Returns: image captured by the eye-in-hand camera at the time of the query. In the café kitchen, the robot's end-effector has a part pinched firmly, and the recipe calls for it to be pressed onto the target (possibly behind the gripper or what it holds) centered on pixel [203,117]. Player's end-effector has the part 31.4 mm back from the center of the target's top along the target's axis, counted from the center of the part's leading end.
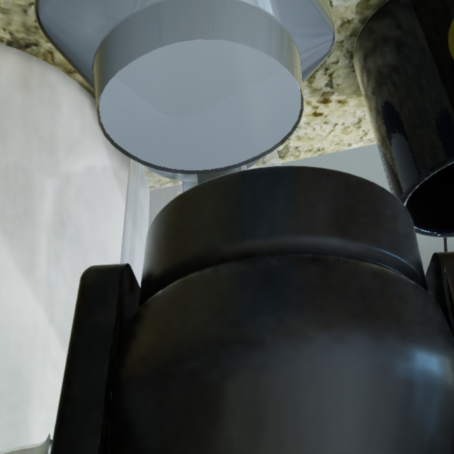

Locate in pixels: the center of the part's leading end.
[280, 246]

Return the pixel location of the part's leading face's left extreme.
[148, 253]

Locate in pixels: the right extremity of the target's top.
[305, 104]

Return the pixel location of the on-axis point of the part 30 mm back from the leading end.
[290, 419]

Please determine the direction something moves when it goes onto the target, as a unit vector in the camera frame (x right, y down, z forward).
[-0.14, -0.84, 0.53]

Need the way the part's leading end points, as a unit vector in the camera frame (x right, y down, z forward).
[-0.05, -0.80, 0.60]

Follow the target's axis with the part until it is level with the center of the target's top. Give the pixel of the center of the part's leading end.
[258, 111]

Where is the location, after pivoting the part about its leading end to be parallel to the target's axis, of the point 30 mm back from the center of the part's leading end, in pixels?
[309, 421]

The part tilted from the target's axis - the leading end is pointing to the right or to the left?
right

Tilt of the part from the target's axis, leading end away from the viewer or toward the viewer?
away

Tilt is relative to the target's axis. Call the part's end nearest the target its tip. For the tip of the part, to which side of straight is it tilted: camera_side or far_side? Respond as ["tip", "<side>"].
["tip", "far_side"]

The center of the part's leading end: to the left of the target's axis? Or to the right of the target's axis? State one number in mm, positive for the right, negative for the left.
11.4

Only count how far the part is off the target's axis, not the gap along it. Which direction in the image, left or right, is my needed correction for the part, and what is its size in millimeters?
Left, 11.4 mm
